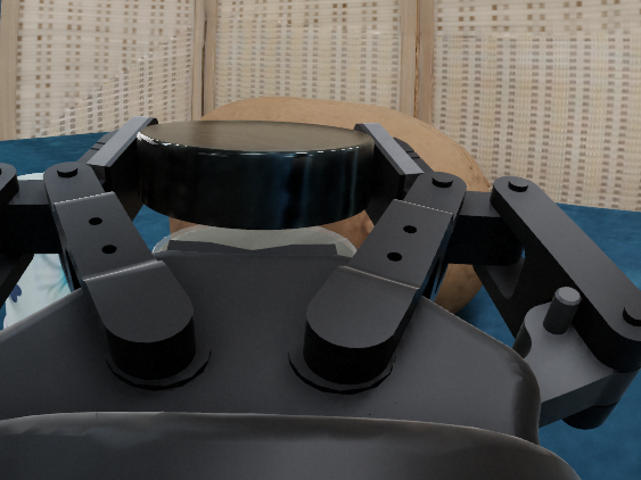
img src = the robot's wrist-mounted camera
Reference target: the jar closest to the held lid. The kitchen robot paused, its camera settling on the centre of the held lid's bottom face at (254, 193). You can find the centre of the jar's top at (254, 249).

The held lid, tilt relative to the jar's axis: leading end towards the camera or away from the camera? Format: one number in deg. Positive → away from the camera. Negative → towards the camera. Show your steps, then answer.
If it were straight, the held lid would be seen about 74° from end-on
It's seen about 75° from end-on
Its upper end leans 75 - 74 = 1° away from the camera, so its leading end points towards the camera
=> -1
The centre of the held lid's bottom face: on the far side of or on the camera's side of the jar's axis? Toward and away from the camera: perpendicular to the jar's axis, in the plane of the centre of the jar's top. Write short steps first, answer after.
Leading end at (254, 193), jar at (254, 249)
Gap along the axis ≈ 15.6 mm
Pushed straight on, it lands at (254, 244)
Its miss has a component of 5.4 px away from the camera
Scale that way ≈ 1.29 px/mm
Offset = 5.4 / 1.29 = 4.2 mm
=> Far side
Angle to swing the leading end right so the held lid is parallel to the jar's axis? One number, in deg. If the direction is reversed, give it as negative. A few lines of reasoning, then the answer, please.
Leading end at (254, 193)
10 mm back along its center line: (255, 158)
If it were straight, that would be at (254, 158)
The difference has a component of 0.8 px right
At about 3.62 px/mm, that's 0.8 / 3.62 = 0.2 mm
Its upper end leans asin(0.2 / 10) = 1° that way, so its leading end points left
=> +1
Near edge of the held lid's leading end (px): (254, 230)
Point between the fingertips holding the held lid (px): (255, 147)
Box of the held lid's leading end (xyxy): [137, 169, 370, 230]
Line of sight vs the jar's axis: 68°
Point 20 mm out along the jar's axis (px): (254, 181)
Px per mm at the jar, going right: 3.6
